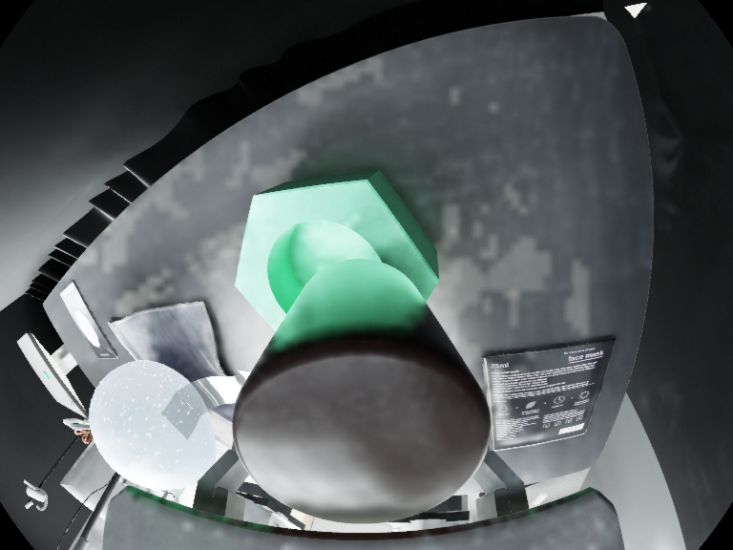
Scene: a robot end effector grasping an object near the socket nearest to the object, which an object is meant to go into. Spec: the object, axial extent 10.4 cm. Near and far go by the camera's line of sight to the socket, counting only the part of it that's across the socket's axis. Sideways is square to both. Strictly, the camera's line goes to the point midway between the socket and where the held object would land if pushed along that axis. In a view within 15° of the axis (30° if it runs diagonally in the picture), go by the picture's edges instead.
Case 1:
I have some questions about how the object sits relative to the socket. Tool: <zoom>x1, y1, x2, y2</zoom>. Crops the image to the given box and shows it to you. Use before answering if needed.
<zoom>140, 110, 570, 540</zoom>
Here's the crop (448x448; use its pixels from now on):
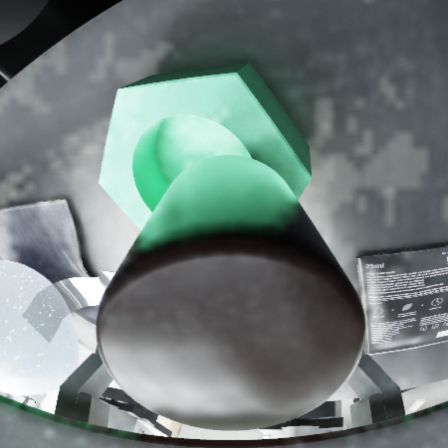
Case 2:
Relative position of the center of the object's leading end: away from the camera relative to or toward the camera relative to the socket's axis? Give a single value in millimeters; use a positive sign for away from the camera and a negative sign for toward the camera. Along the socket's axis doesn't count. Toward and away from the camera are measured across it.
+3.2
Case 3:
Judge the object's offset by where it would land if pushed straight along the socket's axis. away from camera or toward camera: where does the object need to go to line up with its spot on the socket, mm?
toward camera, 3.2 mm
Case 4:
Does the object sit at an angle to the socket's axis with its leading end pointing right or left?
Left
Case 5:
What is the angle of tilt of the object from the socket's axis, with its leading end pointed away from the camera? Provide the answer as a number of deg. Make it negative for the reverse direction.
+17
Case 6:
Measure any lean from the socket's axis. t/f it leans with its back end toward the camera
true
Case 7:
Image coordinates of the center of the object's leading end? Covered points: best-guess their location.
x=229, y=226
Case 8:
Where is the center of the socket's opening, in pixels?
x=191, y=181
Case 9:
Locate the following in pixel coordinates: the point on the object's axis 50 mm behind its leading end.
x=230, y=272
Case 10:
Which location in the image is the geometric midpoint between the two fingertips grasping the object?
x=230, y=328
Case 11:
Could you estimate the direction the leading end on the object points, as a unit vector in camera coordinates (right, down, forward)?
[-0.02, -0.23, 0.97]
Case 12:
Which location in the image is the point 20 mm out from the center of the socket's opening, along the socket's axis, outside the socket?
x=181, y=197
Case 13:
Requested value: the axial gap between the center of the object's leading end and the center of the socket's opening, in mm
20.8 mm
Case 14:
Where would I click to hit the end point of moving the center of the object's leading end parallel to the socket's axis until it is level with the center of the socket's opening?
x=236, y=207
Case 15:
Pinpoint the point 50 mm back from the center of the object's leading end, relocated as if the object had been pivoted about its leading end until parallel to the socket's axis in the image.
x=207, y=290
